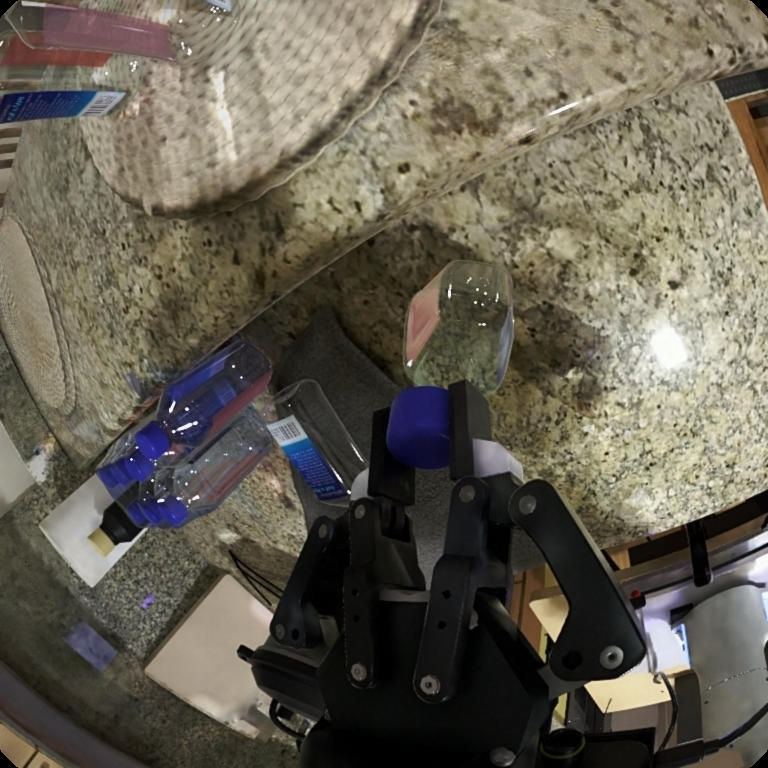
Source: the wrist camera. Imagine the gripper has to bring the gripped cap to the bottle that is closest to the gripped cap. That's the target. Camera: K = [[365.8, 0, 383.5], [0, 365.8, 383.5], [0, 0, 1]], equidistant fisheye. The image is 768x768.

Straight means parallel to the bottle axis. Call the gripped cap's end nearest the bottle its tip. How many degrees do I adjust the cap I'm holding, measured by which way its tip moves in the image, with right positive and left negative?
13°
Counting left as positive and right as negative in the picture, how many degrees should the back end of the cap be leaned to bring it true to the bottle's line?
13°
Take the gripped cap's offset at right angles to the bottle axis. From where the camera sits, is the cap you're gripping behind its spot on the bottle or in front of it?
Behind
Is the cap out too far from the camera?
Yes
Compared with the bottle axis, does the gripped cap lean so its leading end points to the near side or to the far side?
Near side
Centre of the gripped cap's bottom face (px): [430, 411]
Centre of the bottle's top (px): [441, 383]
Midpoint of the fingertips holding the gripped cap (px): [430, 404]
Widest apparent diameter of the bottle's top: 56 px
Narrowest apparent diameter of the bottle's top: 49 px
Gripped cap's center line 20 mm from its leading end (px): [425, 453]
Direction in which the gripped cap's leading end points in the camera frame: [0.17, -0.73, 0.66]
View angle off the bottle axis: 29°
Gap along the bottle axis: 22 mm
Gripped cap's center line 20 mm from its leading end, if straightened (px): [418, 440]
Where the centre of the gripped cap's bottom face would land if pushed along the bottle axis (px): [440, 386]
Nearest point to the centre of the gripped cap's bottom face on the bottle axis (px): [430, 407]
